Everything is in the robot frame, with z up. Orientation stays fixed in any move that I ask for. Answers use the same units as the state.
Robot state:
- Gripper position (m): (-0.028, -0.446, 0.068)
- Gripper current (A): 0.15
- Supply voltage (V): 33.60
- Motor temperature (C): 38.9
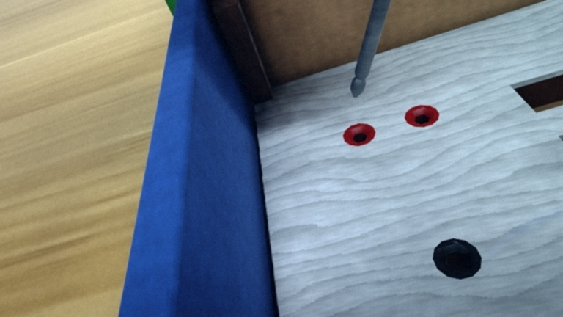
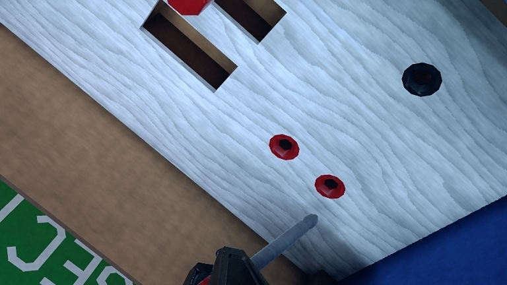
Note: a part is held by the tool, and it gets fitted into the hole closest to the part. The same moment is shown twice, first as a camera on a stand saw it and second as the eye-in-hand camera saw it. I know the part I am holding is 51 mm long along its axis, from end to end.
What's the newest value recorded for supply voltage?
33.60 V
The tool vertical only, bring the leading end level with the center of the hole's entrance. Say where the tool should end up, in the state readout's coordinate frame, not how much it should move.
(-0.028, -0.446, 0.053)
